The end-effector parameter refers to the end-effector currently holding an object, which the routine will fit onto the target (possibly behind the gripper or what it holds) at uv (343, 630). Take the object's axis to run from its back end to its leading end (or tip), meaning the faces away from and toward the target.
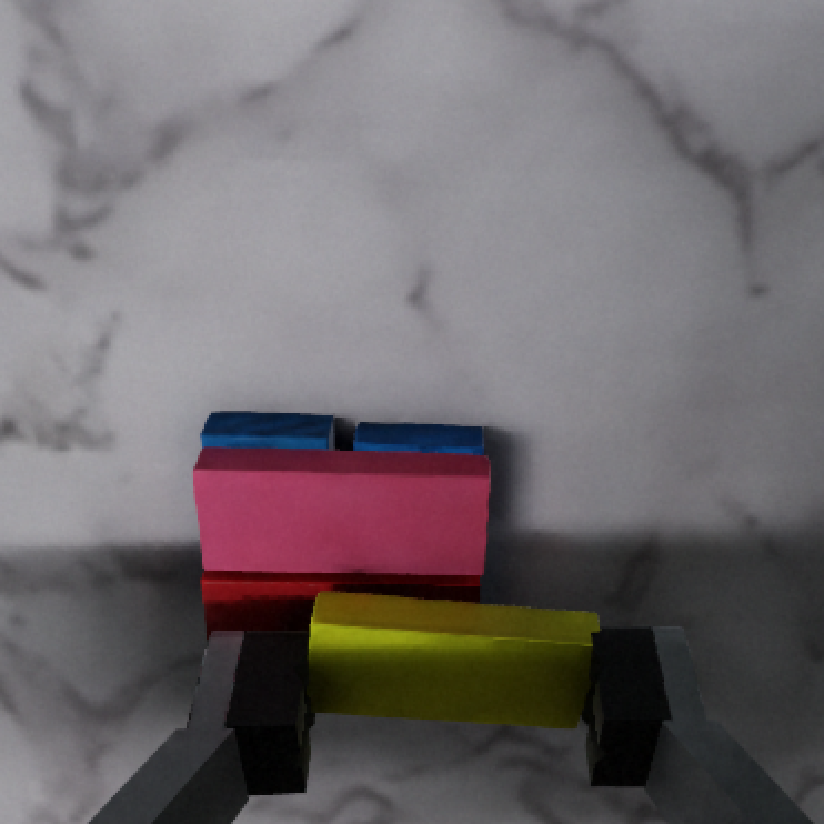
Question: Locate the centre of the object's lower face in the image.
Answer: (451, 644)
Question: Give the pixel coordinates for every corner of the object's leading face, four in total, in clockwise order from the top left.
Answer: (316, 588), (598, 611), (572, 694), (307, 675)
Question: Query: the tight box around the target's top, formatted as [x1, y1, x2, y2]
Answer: [198, 580, 482, 677]
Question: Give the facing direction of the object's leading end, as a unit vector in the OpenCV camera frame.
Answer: [-0.06, -0.52, 0.85]
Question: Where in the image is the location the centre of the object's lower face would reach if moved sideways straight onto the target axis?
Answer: (340, 646)
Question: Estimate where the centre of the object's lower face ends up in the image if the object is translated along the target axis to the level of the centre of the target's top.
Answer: (451, 628)
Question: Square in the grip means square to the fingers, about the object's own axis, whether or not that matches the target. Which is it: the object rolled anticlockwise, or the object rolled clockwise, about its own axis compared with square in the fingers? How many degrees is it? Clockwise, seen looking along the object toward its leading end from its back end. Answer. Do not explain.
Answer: 7° clockwise
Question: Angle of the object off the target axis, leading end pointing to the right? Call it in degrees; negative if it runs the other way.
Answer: -1
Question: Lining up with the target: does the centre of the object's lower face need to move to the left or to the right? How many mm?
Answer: 17.1 mm left
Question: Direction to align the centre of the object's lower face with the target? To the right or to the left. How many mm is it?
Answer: 17.1 mm left
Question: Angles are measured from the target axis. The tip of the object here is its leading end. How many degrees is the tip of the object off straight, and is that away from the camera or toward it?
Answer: 4°, toward the camera
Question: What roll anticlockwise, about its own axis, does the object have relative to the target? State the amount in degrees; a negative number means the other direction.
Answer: -6
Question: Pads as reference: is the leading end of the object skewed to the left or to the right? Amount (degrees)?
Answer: 0°
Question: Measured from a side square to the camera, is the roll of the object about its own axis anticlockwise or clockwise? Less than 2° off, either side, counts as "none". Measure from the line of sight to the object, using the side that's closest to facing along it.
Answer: clockwise
